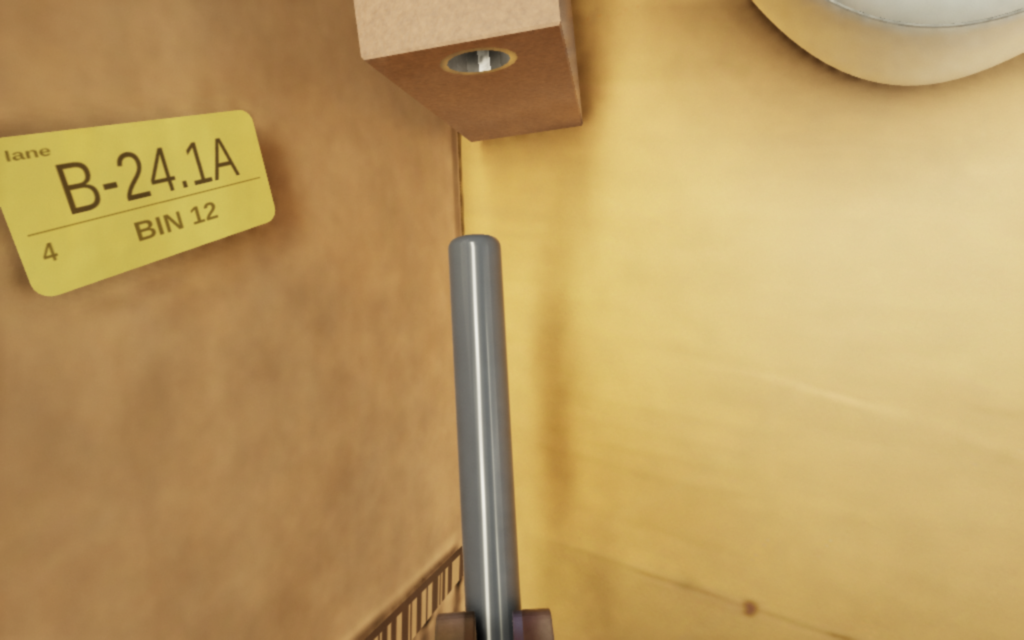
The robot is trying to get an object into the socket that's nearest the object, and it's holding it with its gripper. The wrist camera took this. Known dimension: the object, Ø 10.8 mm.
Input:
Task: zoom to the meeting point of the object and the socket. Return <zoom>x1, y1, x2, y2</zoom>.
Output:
<zoom>180, 0, 660, 480</zoom>
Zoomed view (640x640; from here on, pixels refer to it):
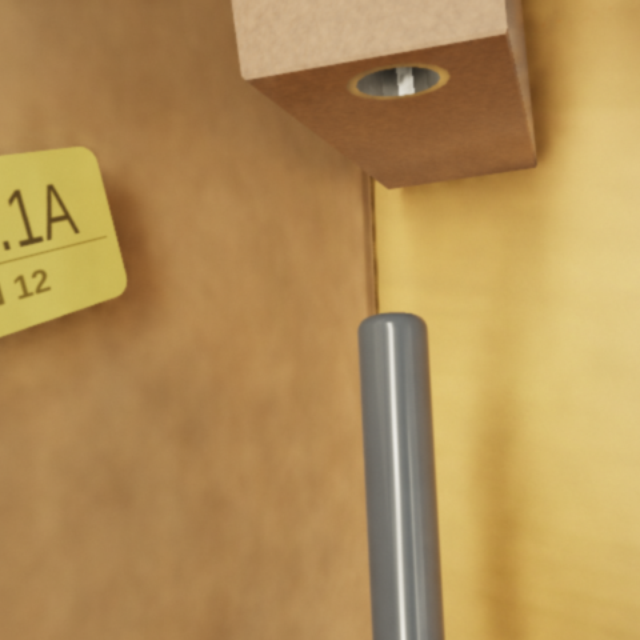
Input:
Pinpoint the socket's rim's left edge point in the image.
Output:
[355, 86]
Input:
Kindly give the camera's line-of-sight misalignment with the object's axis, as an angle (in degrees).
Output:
76
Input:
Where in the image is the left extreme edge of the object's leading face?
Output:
[357, 319]
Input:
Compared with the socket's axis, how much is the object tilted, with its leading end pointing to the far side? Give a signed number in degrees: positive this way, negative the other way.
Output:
11
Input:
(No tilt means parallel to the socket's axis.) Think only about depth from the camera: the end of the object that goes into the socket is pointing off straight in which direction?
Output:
Away from the camera
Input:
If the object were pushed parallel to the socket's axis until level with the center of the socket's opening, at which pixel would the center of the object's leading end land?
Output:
[366, 100]
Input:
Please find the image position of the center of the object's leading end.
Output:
[392, 318]
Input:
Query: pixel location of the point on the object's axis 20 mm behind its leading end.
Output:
[399, 446]
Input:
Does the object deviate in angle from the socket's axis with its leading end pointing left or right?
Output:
Right
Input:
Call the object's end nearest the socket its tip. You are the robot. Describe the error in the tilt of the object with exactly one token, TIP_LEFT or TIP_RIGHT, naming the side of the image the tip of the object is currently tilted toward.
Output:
TIP_RIGHT
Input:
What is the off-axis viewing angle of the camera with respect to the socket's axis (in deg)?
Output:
72
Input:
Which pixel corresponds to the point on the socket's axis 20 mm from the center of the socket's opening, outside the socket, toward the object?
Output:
[414, 225]
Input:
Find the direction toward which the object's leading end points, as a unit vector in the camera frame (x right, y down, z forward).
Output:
[-0.06, -0.99, 0.10]
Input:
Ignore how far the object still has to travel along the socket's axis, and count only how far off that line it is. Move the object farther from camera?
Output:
No
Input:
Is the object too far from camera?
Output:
Yes
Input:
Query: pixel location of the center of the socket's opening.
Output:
[398, 82]
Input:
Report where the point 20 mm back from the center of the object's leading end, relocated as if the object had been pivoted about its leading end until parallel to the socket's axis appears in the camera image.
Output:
[407, 445]
